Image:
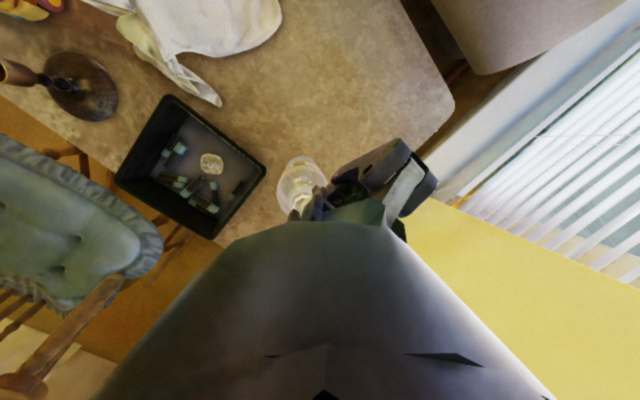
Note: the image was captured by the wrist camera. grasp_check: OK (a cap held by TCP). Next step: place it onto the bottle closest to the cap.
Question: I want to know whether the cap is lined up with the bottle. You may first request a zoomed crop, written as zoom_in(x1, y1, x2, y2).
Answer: zoom_in(270, 170, 370, 270)
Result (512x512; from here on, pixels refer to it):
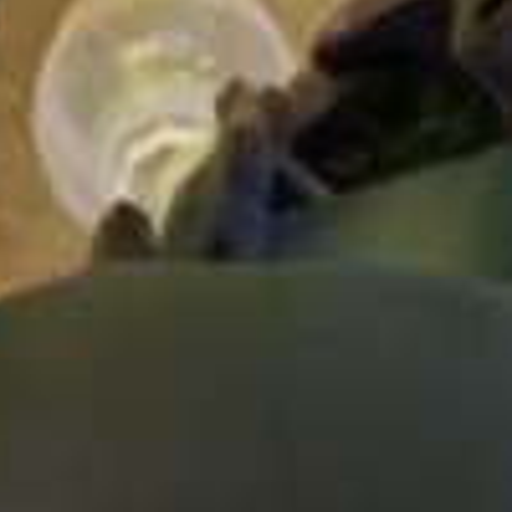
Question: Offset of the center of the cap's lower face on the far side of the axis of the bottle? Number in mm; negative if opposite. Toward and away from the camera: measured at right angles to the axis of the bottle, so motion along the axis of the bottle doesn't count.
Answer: 1.8
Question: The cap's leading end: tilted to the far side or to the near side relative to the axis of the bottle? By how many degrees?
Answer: 0 degrees
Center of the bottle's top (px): (177, 192)
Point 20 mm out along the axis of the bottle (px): (180, 235)
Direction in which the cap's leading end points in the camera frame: [-0.11, -0.33, 0.94]
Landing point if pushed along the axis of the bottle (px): (225, 195)
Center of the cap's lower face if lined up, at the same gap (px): (178, 203)
